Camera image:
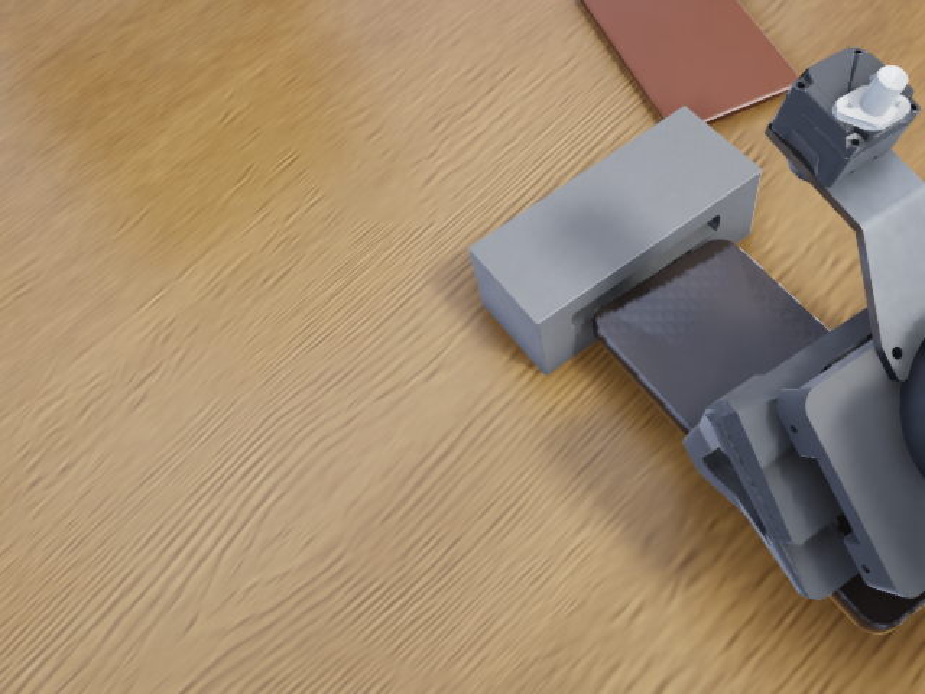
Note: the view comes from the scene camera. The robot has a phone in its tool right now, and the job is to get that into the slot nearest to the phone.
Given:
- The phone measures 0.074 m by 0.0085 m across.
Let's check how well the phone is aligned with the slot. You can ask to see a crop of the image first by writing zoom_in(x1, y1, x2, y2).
zoom_in(440, 180, 770, 510)
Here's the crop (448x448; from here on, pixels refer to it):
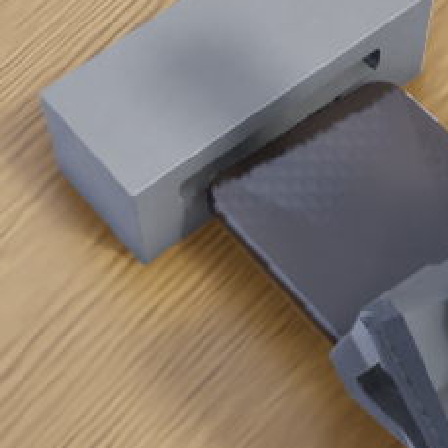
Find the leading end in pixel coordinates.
[290, 133]
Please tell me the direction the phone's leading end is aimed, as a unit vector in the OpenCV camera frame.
[-0.55, -0.69, 0.47]
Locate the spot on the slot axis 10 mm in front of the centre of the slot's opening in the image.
[302, 146]
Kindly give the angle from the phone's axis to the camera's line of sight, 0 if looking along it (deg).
66°
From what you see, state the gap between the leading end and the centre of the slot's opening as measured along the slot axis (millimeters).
1.8 mm
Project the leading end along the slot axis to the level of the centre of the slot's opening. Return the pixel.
[286, 129]
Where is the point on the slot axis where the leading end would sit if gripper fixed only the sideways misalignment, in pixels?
[284, 128]
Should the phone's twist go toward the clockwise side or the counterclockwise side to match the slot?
counterclockwise
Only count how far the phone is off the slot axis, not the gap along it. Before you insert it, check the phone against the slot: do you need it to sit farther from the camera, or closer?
Closer
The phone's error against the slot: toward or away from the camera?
Away
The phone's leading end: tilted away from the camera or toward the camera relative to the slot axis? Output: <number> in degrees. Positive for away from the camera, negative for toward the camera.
-1
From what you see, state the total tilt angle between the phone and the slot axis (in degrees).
1°
